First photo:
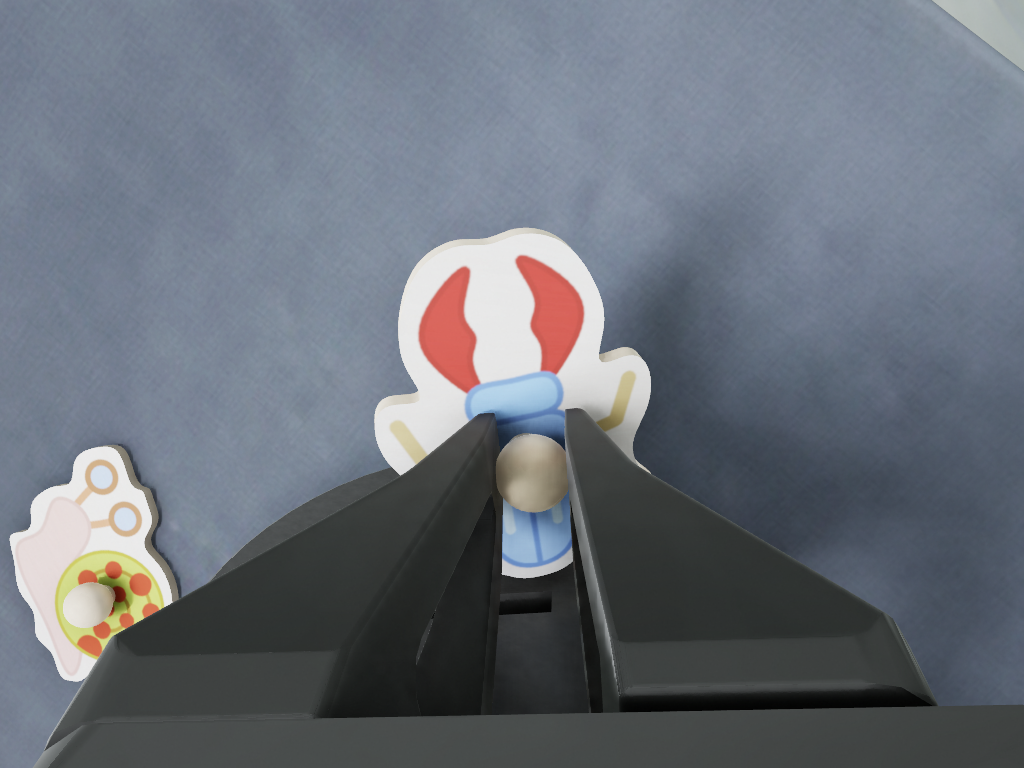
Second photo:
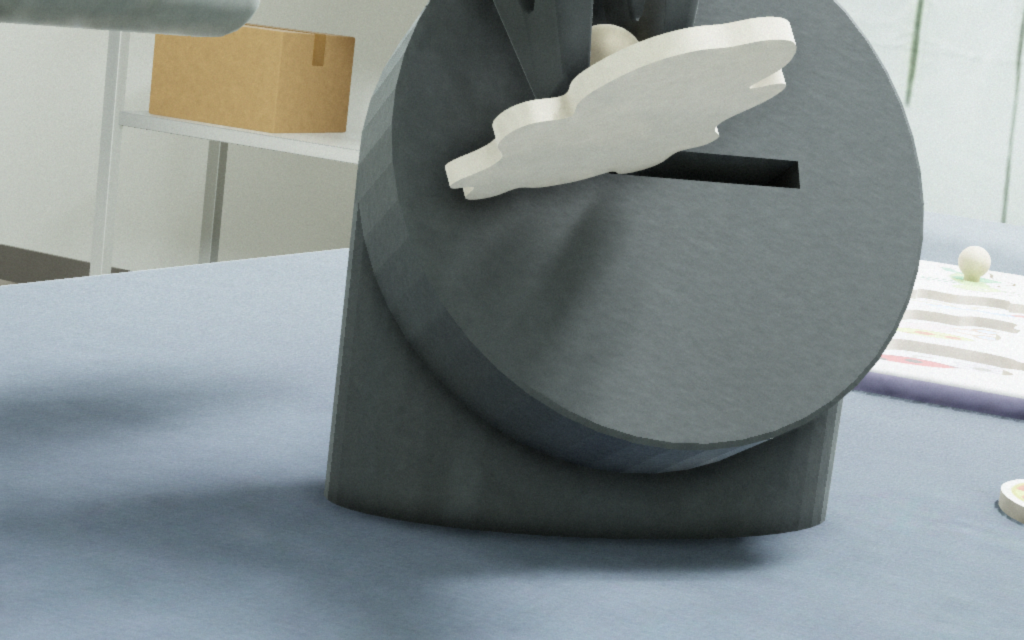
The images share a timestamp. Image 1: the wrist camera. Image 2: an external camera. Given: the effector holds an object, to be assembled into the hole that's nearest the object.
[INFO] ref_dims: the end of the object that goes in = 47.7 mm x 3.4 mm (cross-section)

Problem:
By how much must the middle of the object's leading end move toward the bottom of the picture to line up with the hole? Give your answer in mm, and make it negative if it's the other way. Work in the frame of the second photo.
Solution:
-5.9
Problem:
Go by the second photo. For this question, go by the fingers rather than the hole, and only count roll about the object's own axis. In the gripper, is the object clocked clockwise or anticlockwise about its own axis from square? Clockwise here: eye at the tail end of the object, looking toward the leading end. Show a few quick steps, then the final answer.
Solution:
Across its leading end, its midline runs from (552, 166) to (557, 185)
Square in the fingers, that would run from (554, 166) to (555, 185)
So it's rolled about 13° anticlockwise
So: Anticlockwise
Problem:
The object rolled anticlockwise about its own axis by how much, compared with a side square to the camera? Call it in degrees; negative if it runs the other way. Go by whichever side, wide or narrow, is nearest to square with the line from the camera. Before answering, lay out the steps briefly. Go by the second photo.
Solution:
Across its leading end, its midline runs from (552, 166) to (557, 185)
Square to the camera, that would run from (549, 168) to (561, 183)
So it's rolled about 26° clockwise
So: -26
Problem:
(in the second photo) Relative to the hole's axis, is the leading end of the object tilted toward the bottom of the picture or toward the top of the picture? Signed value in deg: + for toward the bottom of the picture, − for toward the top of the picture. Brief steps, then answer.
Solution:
Leading end at (555, 176)
50 mm back along its center line: (678, 75)
If it were straight, that would be at (677, 63)
The difference has a component of 11.8 px toward the bottom of the picture
At about 6.47 px/mm, that's 11.8 / 6.47 = 1.8 mm
Its tail end leans asin(1.8 / 50) = 2° that way, so its leading end points toward the top of the picture
So: -2
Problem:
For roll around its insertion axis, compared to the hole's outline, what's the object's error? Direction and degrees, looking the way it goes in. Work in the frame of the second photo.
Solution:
Counterclockwise 14°
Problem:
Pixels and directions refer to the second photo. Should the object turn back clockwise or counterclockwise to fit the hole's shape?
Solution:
clockwise
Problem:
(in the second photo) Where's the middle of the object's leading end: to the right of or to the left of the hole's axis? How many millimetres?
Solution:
22.8 mm left
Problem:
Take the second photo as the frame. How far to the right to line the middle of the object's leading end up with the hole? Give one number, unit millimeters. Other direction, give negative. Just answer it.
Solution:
22.8
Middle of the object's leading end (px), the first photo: (541, 571)
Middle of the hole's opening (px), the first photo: (422, 608)
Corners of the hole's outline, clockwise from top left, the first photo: (303, 605), (551, 590), (551, 612), (295, 626)
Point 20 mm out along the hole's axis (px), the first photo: (400, 529)
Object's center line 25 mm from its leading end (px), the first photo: (523, 463)
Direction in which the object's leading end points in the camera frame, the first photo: [0.14, 0.87, 0.46]
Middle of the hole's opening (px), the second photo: (672, 164)
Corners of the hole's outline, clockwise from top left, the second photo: (537, 138), (797, 161), (800, 189), (539, 167)
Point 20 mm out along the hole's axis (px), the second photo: (721, 124)
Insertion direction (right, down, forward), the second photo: [-0.33, 0.25, 0.91]
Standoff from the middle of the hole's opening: 2.8 mm
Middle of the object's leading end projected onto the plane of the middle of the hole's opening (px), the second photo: (549, 181)
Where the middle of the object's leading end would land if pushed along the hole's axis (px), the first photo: (542, 582)
